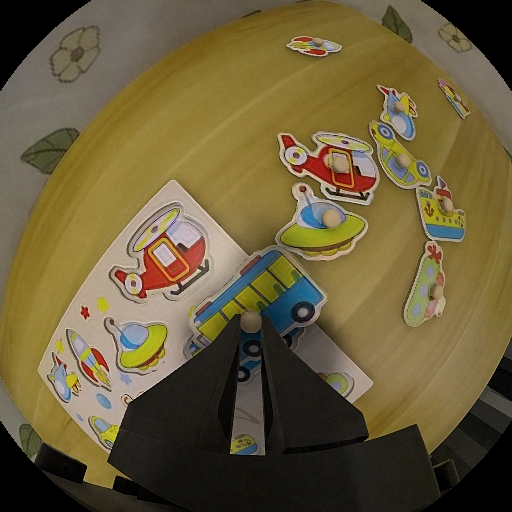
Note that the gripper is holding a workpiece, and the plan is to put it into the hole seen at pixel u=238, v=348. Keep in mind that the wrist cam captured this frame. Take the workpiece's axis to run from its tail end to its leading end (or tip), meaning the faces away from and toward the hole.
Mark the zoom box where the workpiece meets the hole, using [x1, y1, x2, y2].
[100, 150, 410, 460]
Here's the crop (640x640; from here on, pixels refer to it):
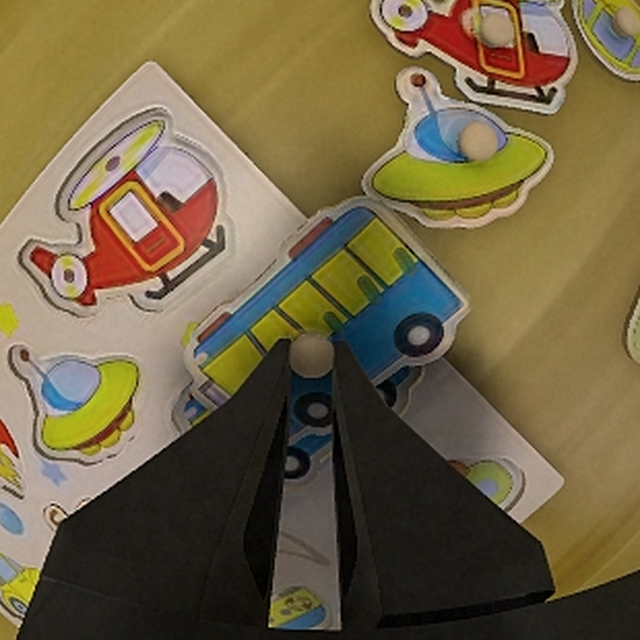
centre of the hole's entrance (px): [285, 409]
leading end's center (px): [314, 341]
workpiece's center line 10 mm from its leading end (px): [313, 361]
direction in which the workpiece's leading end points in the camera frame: [0.02, -0.23, 0.97]
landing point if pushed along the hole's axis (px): [315, 333]
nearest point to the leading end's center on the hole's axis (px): [282, 423]
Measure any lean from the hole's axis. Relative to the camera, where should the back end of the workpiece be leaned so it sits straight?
Toward the camera
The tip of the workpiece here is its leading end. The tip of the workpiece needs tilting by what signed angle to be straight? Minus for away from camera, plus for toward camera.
-15°
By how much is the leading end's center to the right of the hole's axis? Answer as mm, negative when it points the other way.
4.9
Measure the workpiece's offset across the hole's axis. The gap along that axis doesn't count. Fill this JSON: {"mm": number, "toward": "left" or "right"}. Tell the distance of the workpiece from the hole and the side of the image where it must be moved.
{"mm": 4.9, "toward": "left"}
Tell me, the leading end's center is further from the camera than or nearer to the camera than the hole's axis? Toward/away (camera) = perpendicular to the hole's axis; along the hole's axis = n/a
nearer
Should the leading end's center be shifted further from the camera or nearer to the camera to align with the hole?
further
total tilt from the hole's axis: 15 degrees
